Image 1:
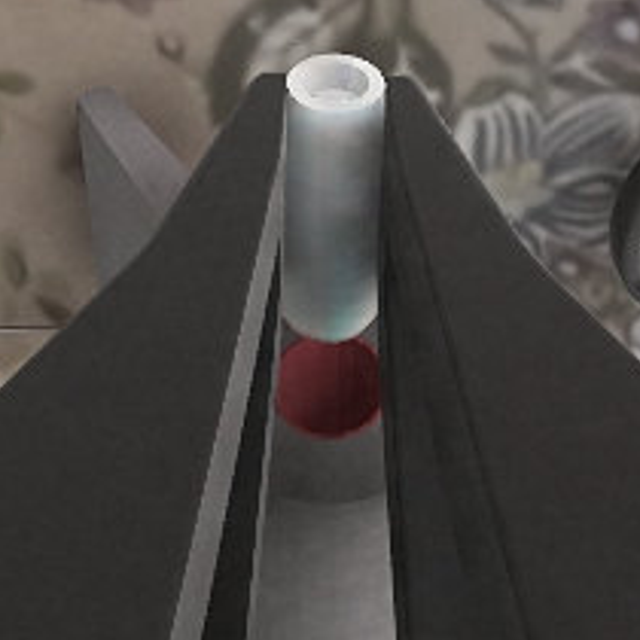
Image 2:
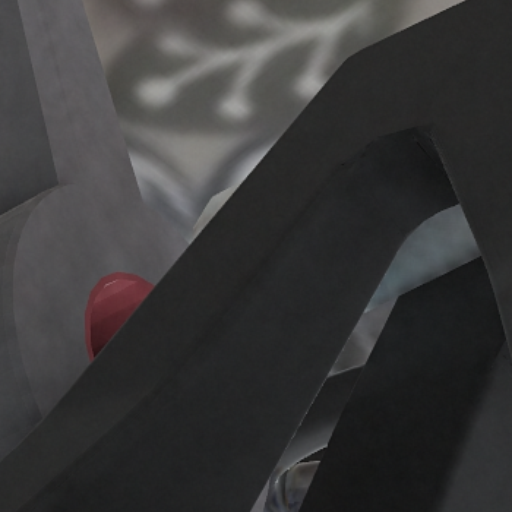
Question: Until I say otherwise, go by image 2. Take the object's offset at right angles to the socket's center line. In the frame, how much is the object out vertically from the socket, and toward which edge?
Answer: 2 mm, toward the top edge

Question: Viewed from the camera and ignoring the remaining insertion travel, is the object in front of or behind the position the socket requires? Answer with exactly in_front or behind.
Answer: behind

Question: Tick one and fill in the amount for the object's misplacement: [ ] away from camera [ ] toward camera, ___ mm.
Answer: Away from camera, 3 mm

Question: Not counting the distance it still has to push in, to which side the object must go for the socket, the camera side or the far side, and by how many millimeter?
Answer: To the camera side, 3 mm.

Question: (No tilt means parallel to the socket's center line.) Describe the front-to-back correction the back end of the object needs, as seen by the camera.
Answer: Leaning toward the camera
